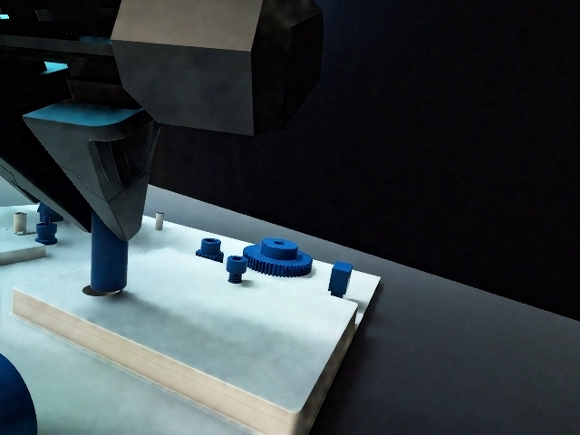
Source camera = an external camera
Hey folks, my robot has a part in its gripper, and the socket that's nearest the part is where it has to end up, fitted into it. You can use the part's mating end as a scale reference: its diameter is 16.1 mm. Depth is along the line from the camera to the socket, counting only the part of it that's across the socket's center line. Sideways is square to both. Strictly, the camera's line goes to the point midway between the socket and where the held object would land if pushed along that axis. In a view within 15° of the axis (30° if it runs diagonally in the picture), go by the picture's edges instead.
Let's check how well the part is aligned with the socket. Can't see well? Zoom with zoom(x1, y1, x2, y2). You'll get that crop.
zoom(50, 210, 180, 340)
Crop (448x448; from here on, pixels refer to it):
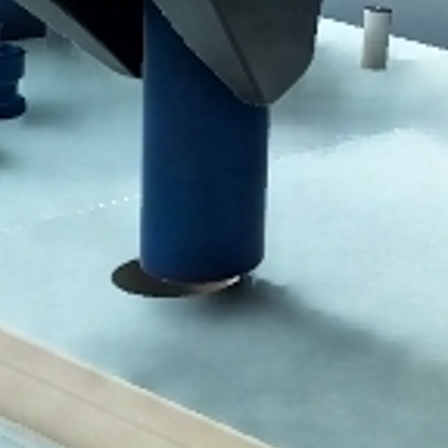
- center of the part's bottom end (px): [203, 261]
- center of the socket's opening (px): [178, 272]
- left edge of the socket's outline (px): [111, 275]
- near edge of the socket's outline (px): [176, 296]
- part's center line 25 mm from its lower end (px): [208, 96]
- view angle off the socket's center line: 66.8 degrees
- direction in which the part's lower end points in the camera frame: [-0.14, 0.97, 0.20]
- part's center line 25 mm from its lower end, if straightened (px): [213, 95]
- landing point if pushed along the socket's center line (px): [201, 285]

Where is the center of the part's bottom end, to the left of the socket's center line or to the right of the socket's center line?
right

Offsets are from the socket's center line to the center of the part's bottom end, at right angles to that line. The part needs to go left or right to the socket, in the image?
Left

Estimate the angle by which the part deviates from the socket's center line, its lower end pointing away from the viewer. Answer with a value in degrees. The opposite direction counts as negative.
1.4

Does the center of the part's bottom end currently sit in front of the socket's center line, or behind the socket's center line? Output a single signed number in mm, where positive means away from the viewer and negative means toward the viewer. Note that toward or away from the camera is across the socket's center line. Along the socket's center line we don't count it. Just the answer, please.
-5.1

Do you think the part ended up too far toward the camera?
Yes
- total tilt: 2.1 degrees
